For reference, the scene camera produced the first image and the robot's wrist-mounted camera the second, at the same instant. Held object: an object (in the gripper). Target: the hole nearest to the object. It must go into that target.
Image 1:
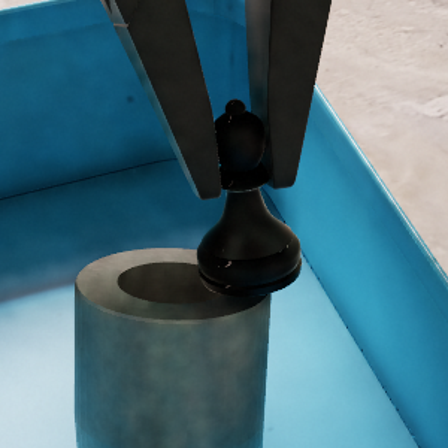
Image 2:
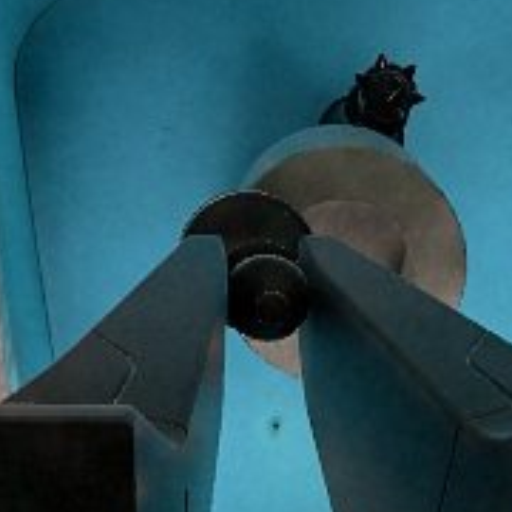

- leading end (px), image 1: (250, 273)
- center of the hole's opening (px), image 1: (173, 282)
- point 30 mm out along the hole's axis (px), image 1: (178, 128)
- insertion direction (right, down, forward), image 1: [-0.04, 0.91, 0.41]
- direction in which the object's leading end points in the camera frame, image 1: [0.10, 0.86, 0.50]
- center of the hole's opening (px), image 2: (343, 270)
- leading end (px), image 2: (245, 255)
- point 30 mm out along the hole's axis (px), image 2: (354, 339)
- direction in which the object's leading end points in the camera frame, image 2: [-0.03, -0.19, 0.98]
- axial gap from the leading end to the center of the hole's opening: 2.3 mm
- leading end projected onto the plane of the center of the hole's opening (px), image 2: (246, 251)
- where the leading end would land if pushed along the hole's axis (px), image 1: (250, 284)
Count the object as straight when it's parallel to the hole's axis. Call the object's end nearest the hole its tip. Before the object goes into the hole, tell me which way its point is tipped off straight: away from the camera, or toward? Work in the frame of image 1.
Away
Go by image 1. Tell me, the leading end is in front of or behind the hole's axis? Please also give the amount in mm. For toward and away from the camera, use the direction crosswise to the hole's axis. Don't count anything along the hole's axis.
behind, 0.4 mm
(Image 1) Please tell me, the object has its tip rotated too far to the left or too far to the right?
Too far to the right.
